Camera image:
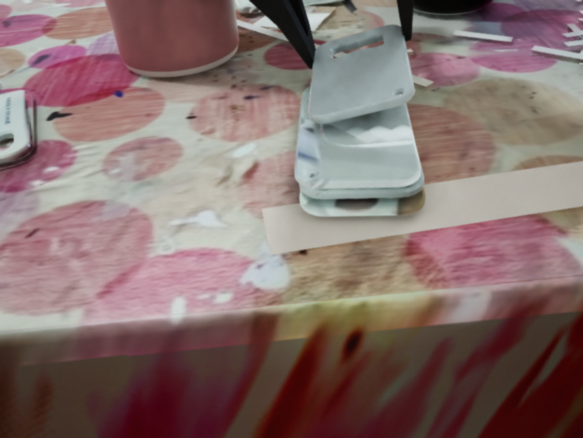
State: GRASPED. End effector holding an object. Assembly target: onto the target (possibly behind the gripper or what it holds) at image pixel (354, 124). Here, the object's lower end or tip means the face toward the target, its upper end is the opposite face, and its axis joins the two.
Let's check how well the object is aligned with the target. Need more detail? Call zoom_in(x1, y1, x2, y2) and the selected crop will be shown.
zoom_in(260, 0, 490, 230)
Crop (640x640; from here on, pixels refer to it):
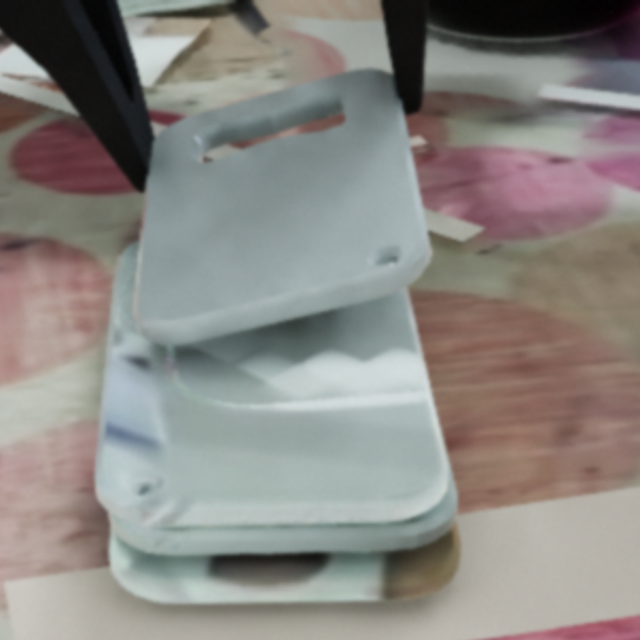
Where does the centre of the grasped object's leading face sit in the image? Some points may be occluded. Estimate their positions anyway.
x=278, y=207
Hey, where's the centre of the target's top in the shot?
x=261, y=346
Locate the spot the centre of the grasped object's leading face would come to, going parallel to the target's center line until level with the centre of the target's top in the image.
x=277, y=256
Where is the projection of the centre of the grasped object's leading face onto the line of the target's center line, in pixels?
x=262, y=294
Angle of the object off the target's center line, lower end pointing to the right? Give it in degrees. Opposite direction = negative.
+14
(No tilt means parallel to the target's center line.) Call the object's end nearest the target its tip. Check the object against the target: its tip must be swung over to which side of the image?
Left
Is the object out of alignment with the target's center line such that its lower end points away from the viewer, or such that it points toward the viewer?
away
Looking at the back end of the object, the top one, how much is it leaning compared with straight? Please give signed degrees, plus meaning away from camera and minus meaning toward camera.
-2°
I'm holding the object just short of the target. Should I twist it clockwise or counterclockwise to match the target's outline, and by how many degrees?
Counterclockwise, 2 degrees.
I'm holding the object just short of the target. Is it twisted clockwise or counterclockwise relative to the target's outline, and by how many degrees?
Clockwise, 2 degrees.
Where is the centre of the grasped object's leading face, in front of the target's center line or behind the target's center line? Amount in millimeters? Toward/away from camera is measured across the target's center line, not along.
behind, 30 mm
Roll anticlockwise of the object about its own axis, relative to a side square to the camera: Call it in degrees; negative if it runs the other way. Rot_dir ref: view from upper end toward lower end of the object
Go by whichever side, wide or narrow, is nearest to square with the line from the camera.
-5
